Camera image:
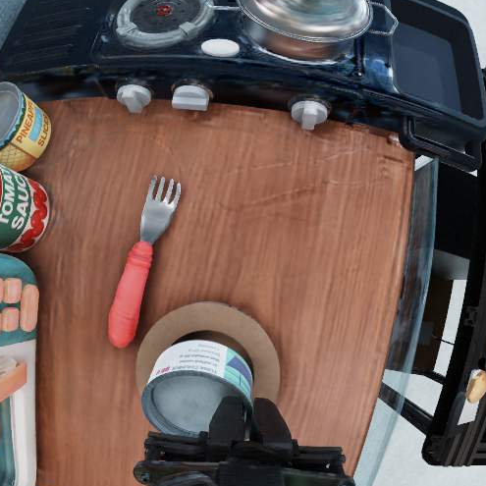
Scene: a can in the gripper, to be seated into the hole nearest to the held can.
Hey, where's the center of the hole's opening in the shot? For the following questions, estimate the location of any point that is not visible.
(206, 377)

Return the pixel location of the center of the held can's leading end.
(203, 378)

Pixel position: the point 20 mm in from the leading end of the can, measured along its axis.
(198, 400)

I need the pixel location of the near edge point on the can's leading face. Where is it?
(216, 341)

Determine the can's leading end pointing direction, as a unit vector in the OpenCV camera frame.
[0.04, -0.48, 0.88]

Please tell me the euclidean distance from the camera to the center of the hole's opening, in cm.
24.4 cm

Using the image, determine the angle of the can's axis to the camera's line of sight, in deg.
42

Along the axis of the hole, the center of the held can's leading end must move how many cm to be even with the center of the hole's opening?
Hard to tell at this size: probably 1.4 to 3.9 cm. A closer look would settle it.

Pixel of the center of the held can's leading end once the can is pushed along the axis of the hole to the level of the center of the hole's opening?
(205, 371)

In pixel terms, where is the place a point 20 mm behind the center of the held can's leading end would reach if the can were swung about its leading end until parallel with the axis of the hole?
(200, 388)

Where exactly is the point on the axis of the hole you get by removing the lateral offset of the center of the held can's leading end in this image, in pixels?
(204, 384)

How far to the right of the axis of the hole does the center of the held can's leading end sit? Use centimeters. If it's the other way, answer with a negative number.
-0.2

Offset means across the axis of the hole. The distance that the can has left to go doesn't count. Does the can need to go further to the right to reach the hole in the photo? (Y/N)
Y

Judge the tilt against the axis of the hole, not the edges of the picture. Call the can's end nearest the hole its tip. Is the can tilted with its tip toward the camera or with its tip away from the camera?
It's tilted 25° with its tip toward the camera.

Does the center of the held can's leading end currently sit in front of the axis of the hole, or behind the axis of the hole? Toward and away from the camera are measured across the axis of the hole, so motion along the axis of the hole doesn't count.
In front

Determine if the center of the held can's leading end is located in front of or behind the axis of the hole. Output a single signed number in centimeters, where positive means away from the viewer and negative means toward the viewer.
-0.4

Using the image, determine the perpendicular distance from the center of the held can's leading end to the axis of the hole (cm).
0.4
